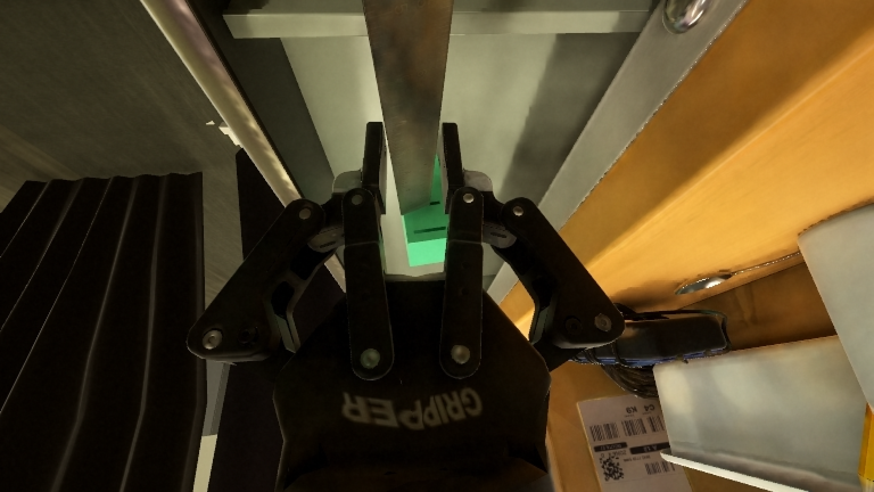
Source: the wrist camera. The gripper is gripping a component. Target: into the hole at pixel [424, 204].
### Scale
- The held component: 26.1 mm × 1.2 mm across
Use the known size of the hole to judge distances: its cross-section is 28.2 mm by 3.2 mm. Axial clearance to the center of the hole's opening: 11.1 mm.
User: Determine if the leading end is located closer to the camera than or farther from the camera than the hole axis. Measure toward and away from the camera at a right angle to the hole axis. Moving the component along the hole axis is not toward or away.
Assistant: Closer
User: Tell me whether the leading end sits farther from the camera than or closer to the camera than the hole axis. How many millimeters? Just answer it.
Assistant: Closer, 13 mm
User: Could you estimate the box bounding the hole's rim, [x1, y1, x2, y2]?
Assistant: [408, 201, 440, 207]
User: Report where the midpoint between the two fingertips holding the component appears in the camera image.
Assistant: (413, 136)
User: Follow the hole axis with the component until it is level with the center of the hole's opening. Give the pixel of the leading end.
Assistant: (415, 216)
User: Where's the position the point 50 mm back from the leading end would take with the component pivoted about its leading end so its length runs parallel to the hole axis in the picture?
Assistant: (414, 169)
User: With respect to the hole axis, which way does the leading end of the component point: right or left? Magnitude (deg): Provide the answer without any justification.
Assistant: 0°
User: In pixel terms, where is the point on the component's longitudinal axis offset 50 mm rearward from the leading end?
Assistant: (414, 186)
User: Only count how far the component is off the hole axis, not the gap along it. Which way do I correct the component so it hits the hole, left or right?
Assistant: right
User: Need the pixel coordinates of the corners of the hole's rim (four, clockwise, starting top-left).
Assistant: (408, 205), (439, 201), (440, 203), (409, 207)
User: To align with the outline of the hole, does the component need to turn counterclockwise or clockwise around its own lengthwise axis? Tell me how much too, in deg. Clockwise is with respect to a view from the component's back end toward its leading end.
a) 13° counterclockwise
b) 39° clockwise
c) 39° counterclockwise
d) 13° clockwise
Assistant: d
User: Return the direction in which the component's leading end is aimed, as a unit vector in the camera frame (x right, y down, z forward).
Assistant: [-0.06, 0.20, 0.98]
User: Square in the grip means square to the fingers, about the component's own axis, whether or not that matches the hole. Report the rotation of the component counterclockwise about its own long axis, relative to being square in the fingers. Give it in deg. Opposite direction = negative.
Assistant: 21
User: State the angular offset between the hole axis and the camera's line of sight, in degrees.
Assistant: 35°
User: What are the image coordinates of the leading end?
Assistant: (415, 209)
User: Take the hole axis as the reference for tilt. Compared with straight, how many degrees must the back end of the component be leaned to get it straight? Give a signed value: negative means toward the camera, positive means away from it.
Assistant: +16°
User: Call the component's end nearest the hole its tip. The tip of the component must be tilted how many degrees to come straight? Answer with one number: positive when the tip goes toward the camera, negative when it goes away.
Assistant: +16°
